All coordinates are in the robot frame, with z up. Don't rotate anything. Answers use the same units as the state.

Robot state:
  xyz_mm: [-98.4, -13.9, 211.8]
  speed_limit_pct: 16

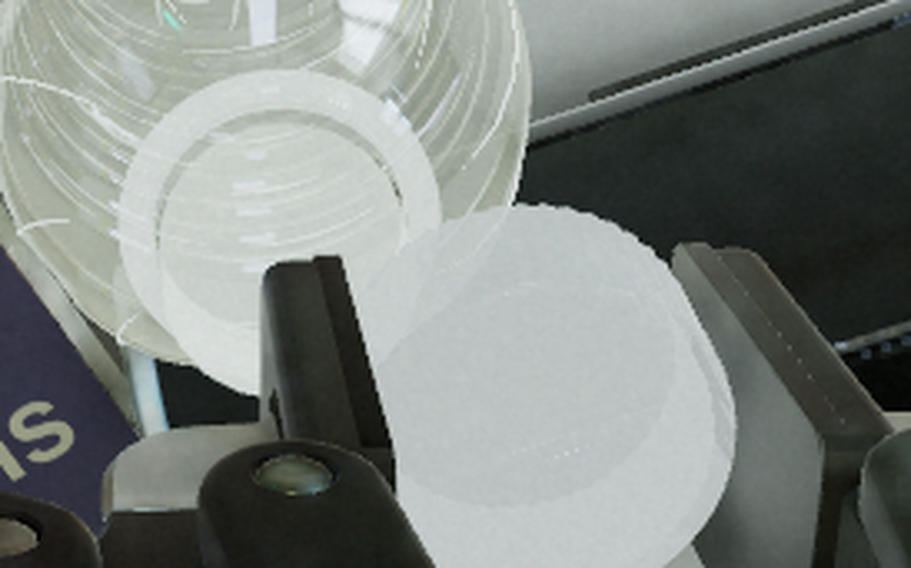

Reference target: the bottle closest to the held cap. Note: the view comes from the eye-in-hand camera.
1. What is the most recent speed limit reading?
16%
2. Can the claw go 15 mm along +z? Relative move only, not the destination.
[0.0, 0.0, 15.0]
